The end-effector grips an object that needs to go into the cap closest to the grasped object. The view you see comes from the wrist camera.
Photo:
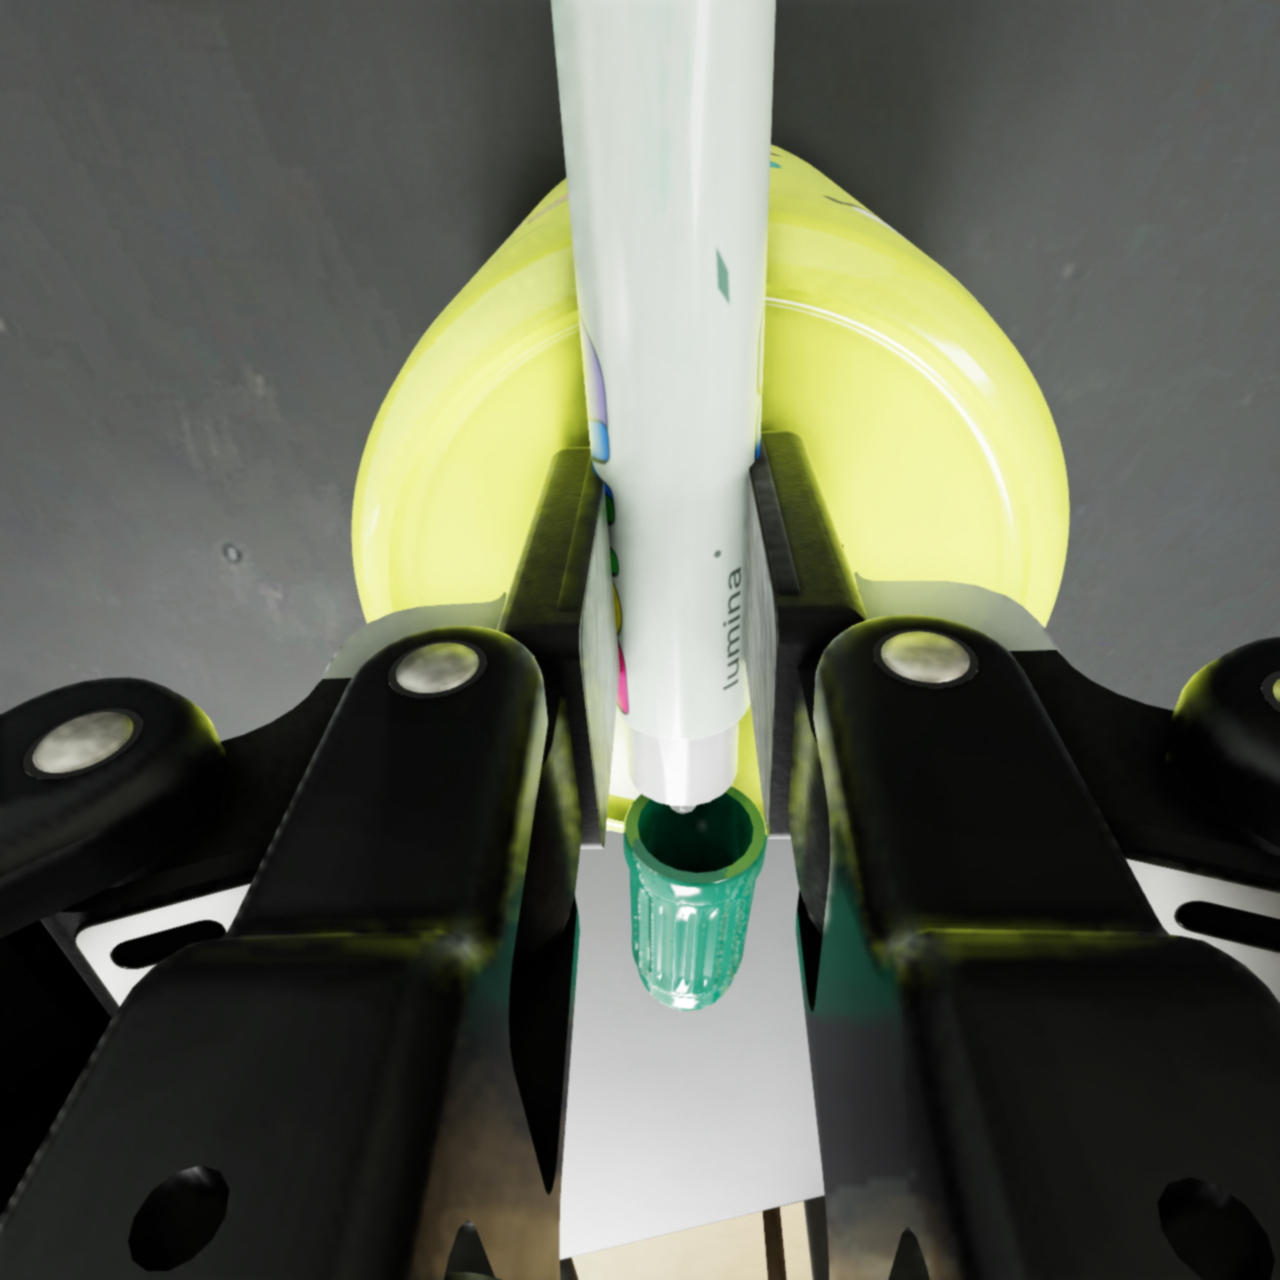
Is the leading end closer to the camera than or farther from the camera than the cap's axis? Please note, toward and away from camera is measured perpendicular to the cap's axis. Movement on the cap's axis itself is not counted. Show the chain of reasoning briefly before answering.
Leading end at (683, 808), cap at (695, 826)
Gap along the axis ≈ 1.5 mm
Pushed straight in, it lands at (683, 816)
Its miss has a component of 8.8 px farther from the camera
Scale that way ≈ 5.79 px/mm
Offset = 8.8 / 5.79 = 1.5 mm
Final answer: farther
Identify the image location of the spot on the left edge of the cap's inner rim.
(637, 822)
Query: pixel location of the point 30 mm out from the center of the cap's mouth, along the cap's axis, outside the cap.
(707, 636)
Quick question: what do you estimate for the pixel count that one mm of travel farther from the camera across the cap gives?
5.9
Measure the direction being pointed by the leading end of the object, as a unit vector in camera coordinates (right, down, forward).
[0.05, 0.82, 0.57]
